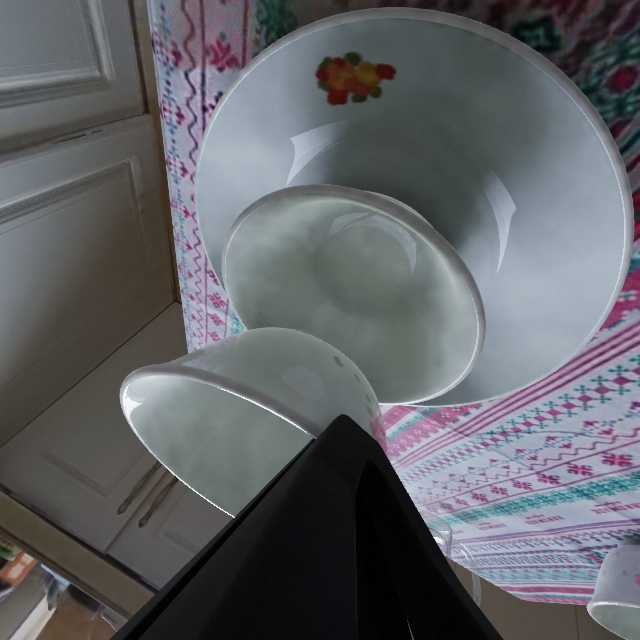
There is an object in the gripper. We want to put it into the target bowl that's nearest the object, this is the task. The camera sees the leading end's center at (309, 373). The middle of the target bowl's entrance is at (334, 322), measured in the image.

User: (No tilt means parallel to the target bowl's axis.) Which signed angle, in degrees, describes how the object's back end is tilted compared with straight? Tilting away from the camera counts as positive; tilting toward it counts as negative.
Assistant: -5°
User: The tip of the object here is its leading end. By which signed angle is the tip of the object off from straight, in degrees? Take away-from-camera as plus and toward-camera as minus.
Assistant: +5°
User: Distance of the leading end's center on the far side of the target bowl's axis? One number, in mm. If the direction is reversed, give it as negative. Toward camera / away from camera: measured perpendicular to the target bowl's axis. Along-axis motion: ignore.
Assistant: 33.7
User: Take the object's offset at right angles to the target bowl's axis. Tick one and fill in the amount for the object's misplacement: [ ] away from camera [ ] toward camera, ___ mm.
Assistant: Away from camera, 33.7 mm
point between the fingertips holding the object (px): (348, 437)
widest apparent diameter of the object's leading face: 113 px
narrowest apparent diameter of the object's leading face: 69 px
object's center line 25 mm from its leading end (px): (285, 415)
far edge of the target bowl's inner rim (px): (303, 379)
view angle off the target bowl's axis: 48°
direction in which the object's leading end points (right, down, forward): [0.37, -0.58, 0.72]
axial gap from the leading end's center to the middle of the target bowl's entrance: 5.7 mm
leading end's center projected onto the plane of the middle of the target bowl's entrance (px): (314, 364)
